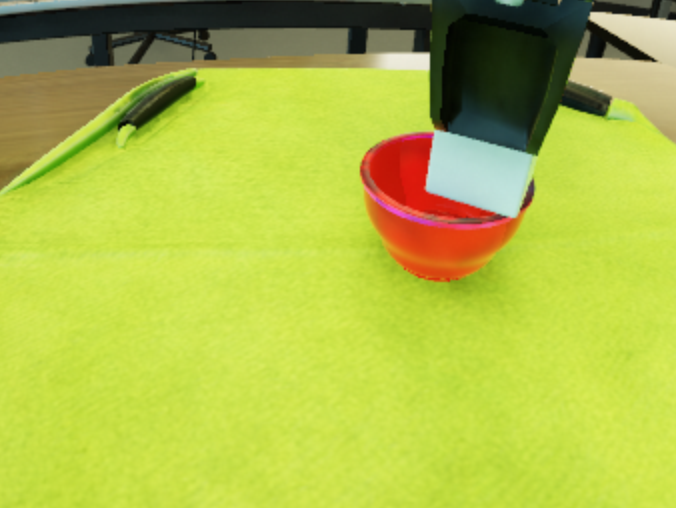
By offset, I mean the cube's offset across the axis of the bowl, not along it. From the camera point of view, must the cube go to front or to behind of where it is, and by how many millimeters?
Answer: To behind, 5.4 mm
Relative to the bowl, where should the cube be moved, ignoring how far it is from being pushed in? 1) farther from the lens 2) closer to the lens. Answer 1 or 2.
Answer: 1
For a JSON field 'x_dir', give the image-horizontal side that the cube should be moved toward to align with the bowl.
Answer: left
